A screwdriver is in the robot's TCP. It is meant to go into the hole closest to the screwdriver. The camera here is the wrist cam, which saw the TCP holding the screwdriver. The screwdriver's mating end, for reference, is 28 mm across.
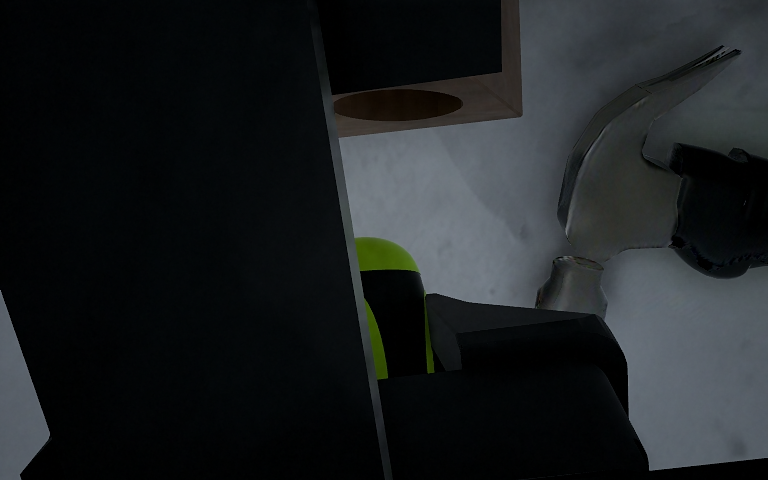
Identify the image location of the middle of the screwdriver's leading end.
(359, 238)
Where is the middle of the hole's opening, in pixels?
(396, 106)
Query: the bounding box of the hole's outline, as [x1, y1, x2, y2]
[330, 89, 462, 121]
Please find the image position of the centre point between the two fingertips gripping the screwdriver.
(369, 334)
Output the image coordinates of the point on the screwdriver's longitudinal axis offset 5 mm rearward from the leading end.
(361, 260)
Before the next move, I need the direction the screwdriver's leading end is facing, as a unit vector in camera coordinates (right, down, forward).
[-0.10, -0.98, 0.20]
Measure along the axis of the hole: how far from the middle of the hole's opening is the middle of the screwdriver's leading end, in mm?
29 mm
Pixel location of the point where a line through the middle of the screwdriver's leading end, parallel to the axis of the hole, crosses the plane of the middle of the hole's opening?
(356, 111)
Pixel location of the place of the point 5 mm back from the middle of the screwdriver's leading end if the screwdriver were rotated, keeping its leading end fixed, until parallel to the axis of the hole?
(359, 260)
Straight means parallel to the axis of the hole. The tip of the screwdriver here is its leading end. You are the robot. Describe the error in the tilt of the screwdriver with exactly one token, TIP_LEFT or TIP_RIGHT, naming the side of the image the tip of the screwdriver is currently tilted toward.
TIP_LEFT
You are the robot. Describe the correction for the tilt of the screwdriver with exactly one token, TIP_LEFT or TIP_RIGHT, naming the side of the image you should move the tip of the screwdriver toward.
TIP_RIGHT
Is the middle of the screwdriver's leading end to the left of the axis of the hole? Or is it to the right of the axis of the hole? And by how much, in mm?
9 mm left
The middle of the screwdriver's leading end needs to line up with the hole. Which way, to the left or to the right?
right
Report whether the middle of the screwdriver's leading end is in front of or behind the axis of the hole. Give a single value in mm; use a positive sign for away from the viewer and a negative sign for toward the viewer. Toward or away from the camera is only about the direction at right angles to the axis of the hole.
4
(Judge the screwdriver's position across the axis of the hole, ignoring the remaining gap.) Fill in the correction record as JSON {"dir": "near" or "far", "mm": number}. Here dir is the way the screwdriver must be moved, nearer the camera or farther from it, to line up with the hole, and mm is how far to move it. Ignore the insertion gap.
{"dir": "near", "mm": 4}
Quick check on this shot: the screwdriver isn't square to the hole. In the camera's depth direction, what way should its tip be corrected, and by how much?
Toward the camera, 8°
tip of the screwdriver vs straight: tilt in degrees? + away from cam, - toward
+8°
